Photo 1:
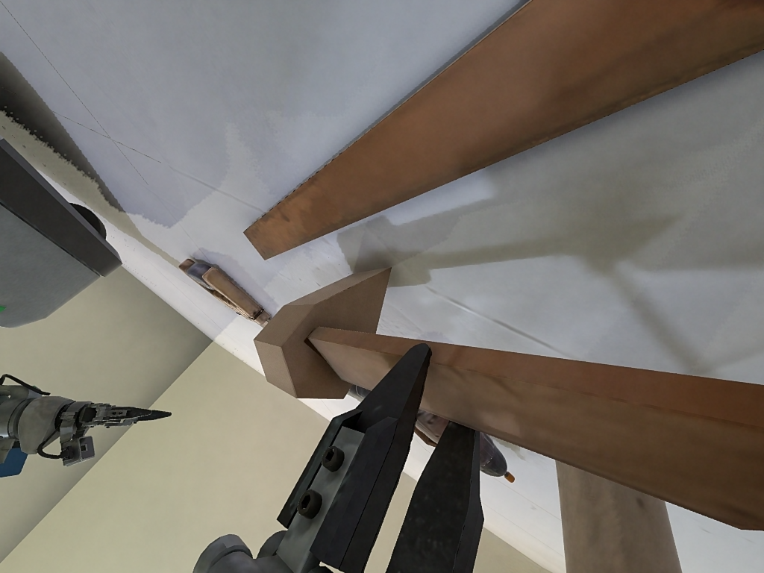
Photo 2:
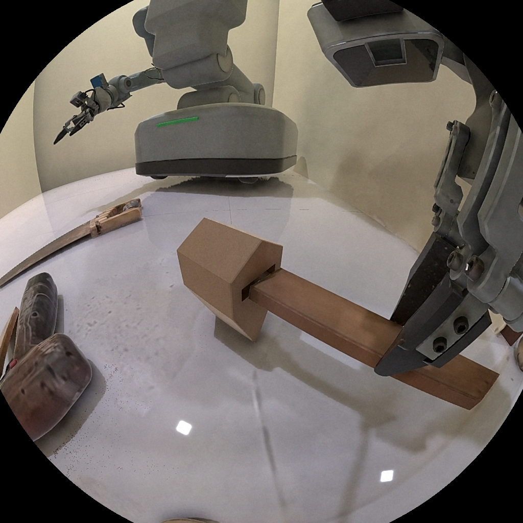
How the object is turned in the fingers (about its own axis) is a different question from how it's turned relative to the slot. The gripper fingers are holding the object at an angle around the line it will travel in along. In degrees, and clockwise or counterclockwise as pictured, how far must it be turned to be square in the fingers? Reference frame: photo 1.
8.8 degrees, counterclockwise

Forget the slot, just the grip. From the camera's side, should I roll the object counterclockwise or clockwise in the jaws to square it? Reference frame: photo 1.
counterclockwise

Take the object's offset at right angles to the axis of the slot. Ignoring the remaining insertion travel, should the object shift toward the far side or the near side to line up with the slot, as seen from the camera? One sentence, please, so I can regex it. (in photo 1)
It should shift toward the far side.

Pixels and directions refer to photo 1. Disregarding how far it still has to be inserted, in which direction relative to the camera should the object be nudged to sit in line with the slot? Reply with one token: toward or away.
away

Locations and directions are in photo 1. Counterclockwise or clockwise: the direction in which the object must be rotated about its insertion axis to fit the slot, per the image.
counterclockwise

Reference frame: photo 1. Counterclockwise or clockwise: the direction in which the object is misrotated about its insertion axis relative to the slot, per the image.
clockwise

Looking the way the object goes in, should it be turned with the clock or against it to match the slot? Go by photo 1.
Against it
